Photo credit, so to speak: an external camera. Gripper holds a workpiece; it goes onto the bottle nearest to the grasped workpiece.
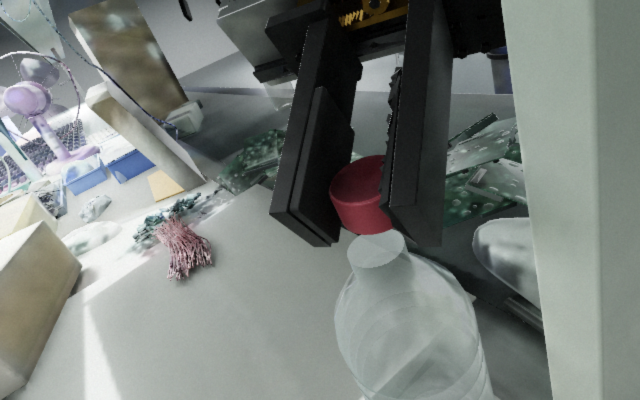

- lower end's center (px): (377, 209)
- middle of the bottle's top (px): (375, 246)

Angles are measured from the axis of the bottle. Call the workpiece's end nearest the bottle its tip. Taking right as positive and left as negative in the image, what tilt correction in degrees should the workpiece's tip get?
-3°

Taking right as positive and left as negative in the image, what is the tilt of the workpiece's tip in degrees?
3°

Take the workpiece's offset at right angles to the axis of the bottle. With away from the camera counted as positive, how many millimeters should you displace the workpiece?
5 mm
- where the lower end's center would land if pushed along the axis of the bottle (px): (391, 250)

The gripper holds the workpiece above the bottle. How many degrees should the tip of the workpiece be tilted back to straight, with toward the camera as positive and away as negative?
+7°

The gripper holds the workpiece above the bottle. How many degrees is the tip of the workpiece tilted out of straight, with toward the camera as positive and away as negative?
-7°
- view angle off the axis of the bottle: 52°
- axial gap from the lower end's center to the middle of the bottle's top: 18 mm

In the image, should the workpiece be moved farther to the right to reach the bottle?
No
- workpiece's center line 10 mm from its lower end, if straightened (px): (369, 184)
